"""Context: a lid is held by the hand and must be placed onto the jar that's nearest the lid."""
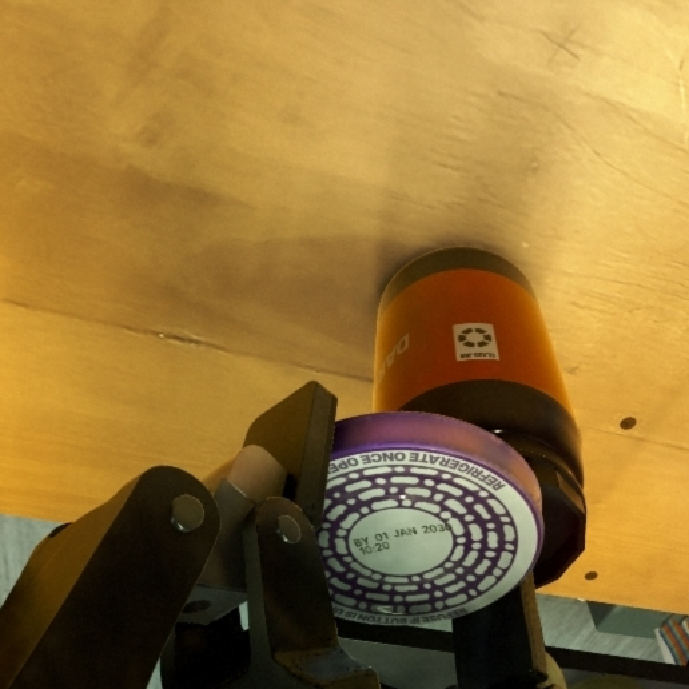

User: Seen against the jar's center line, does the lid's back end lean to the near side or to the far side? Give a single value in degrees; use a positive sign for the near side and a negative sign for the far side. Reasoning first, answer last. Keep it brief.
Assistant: If it were straight, the lid would be seen about 49° from end-on
It's seen about 50° from end-on
Its back end leans 50 - 49 = 1° to the far side, so its leading end points to the near side
Answer: -1
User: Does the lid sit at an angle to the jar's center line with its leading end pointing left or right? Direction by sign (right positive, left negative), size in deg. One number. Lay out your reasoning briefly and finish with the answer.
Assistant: Leading end at (401, 515)
10 mm back along its center line: (400, 549)
If it were straight, that would be at (401, 549)
The difference has a component of 0.7 px left
At about 4.42 px/mm, that's 0.7 / 4.42 = 0.2 mm
Its back end leans asin(0.2 / 10) = 1° that way, so its leading end points right
Answer: 1
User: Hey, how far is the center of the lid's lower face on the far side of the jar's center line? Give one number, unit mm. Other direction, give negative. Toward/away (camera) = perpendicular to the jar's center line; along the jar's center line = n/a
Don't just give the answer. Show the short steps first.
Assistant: Leading end at (401, 515), jar at (487, 544)
Gap along the axis ≈ 18.7 mm
Pushed straight on, it lands at (401, 459)
Its miss has a component of 90.7 px to the near side
Scale that way ≈ 2.41 px/mm
Offset = 90.7 / 2.41 = 37.6 mm
Answer: -37.6
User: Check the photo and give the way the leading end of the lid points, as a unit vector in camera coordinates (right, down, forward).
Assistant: [-0.04, -0.62, 0.78]
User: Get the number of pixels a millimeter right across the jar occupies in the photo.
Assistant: 3.4
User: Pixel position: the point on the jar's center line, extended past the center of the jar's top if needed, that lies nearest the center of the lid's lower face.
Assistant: (495, 599)
